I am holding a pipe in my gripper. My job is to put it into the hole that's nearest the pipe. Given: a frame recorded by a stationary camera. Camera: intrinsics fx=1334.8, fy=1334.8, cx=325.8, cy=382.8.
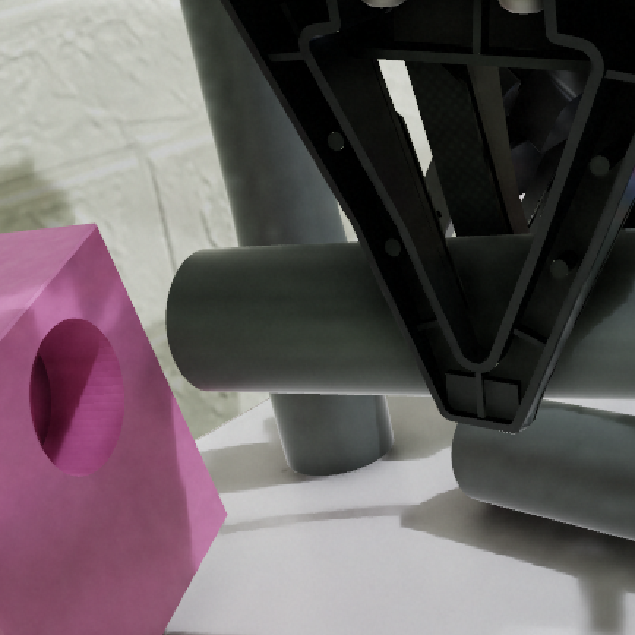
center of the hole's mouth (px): (79, 397)
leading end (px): (208, 320)
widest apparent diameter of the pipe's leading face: 142 px
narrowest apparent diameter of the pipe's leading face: 84 px
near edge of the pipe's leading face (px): (164, 320)
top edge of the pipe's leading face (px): (207, 248)
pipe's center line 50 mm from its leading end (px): (453, 317)
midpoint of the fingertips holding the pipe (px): (523, 374)
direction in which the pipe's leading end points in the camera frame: [-0.86, -0.01, 0.52]
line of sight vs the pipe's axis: 54°
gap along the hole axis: 26.9 mm
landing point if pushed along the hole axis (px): (89, 328)
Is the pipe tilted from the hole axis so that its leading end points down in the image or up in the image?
up
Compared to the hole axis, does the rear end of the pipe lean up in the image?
no
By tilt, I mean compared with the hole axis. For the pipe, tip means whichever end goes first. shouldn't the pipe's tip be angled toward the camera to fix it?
yes
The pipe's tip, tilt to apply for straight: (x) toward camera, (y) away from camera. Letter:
x
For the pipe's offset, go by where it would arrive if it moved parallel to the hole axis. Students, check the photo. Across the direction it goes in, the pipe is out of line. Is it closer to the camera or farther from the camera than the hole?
Farther
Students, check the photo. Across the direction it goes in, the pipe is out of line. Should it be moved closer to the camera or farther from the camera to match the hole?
Closer
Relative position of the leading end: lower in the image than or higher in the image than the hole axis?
higher
